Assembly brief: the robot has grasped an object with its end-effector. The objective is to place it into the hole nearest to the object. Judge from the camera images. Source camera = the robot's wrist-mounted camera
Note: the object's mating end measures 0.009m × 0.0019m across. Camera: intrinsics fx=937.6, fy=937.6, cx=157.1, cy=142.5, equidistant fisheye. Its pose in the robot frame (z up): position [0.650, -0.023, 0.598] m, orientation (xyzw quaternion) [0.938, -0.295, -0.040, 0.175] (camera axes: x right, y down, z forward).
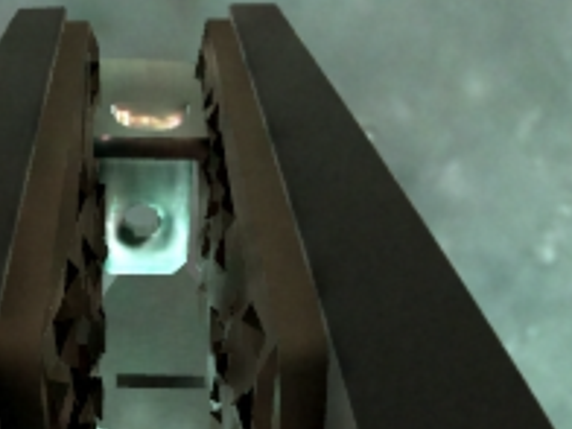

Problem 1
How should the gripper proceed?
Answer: Tilt the object's tail end 8° away from the viewer, pivoting on its leading end. Shift the object 3 mm to the right. Then slide it straight in.
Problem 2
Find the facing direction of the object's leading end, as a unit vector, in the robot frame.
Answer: [-0.59, -0.80, -0.13]
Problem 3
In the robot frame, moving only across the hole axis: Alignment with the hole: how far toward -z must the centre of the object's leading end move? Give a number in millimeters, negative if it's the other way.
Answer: 0
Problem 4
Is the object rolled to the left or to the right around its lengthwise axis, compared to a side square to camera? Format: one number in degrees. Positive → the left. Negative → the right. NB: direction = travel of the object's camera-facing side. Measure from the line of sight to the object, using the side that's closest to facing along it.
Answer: -2
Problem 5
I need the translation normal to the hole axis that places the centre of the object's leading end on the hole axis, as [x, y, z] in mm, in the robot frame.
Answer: [2.1, -1.6, -0.3]
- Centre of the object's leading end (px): x=140, y=268
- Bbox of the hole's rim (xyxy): [115, 373, 206, 388]
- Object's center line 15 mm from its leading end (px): x=144, y=134
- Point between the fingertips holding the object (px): x=149, y=151
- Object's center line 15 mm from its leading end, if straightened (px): x=145, y=126
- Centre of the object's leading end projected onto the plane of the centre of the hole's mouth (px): x=135, y=382
